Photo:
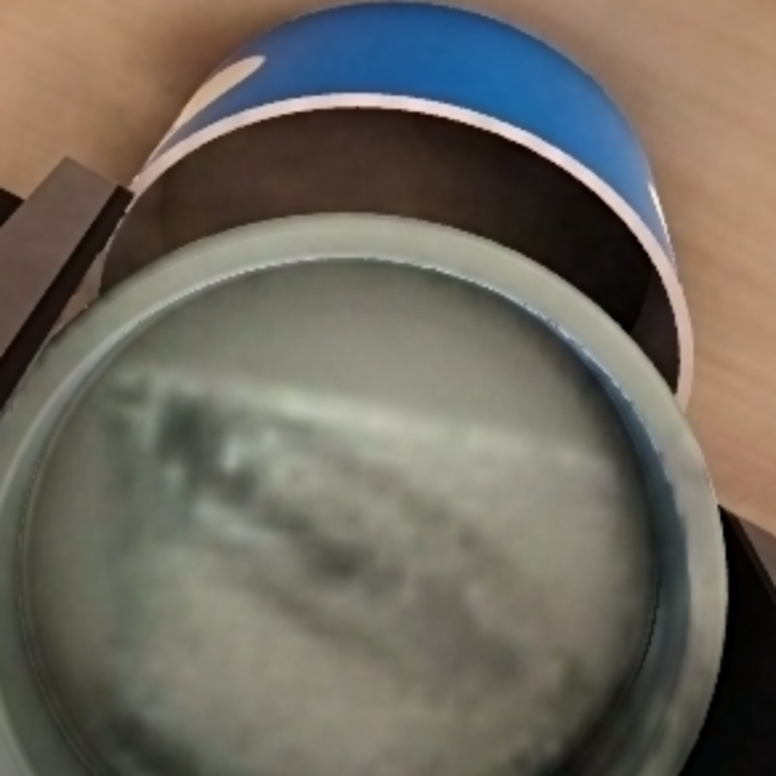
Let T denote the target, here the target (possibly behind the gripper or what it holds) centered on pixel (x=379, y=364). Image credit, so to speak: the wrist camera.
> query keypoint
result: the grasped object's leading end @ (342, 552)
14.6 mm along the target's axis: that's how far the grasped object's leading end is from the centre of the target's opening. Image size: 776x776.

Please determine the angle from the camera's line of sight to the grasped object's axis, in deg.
30 degrees
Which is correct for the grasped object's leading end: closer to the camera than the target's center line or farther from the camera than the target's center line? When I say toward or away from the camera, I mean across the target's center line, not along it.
farther
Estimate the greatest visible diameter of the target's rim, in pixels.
589 px
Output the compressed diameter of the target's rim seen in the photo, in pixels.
446 px
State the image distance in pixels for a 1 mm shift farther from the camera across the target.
7.4
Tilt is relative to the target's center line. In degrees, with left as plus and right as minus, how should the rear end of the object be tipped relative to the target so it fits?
+6°
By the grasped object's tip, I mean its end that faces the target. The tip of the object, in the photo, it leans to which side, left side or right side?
left
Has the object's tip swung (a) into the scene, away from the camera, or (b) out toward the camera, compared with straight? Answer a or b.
a
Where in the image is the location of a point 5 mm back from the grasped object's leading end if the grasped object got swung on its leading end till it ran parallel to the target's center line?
(333, 603)
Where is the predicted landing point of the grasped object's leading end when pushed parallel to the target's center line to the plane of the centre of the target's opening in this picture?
(365, 430)
